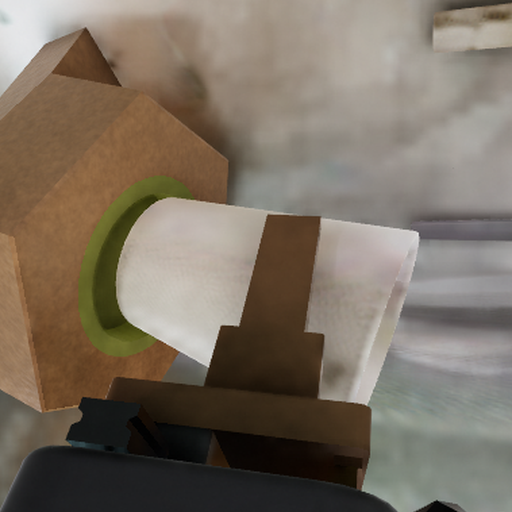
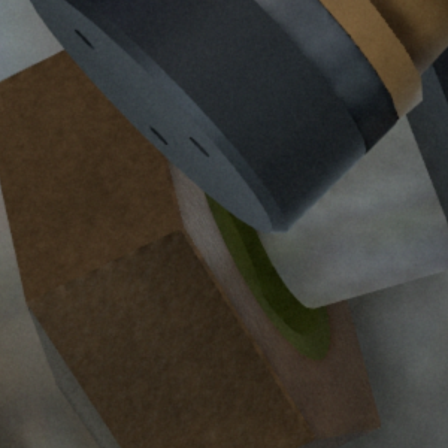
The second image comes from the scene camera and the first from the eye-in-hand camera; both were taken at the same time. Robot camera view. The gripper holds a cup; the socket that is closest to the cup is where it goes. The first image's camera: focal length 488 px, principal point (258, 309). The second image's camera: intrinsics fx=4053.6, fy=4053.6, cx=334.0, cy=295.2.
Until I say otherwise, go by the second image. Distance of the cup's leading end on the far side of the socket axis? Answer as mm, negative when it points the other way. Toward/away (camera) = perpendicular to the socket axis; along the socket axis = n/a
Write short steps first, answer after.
The second image: leading end at (272, 214), socket at (259, 226)
The first image: leading end at (159, 263), socket at (149, 269)
Let g be the gap along the axis, d the offset away from the second image's camera, and s the offset downward in the second image
s ≈ -1.3 mm
In the second image it looks 3.6 mm out along the axis: 0.97 g + 0.25 d = 3.6
In the first image it looks -3.1 mm across the axis (down is positive): -0.94 d + 0.33 s = -3.1
Solving: g = 3.0 mm, d = 2.8 mm
Final answer: 2.8
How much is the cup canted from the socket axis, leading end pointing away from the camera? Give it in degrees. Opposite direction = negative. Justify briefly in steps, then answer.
Leading end at (272, 214)
30 mm back along its center line: (400, 159)
If it were straight, that would be at (397, 154)
The difference has a component of 1.0 px further from the camera
At about 1.04 px/mm, that's 1.0 / 1.04 = 1.0 mm
Its back end leans asin(1.0 / 30) = 2° that way, so its leading end points nearer to the camera
Final answer: -2
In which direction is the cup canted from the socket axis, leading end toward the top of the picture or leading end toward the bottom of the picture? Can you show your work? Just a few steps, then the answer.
Leading end at (272, 214)
30 mm back along its center line: (400, 159)
If it were straight, that would be at (397, 154)
The difference has a component of 6.0 px toward the bottom of the picture
At about 4.77 px/mm, that's 6.0 / 4.77 = 1.3 mm
Its back end leans asin(1.3 / 30) = 2° that way, so its leading end points toward the top of the picture
Final answer: up
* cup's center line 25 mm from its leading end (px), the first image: (225, 285)
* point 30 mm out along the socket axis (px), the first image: (225, 297)
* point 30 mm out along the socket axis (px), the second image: (385, 167)
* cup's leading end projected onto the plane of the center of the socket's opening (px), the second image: (260, 219)
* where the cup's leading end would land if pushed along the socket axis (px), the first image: (152, 260)
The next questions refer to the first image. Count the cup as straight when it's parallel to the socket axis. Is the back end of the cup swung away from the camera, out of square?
Yes
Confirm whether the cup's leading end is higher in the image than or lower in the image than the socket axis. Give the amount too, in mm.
3.1 mm higher
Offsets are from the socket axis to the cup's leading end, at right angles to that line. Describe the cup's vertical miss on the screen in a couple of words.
Too far up
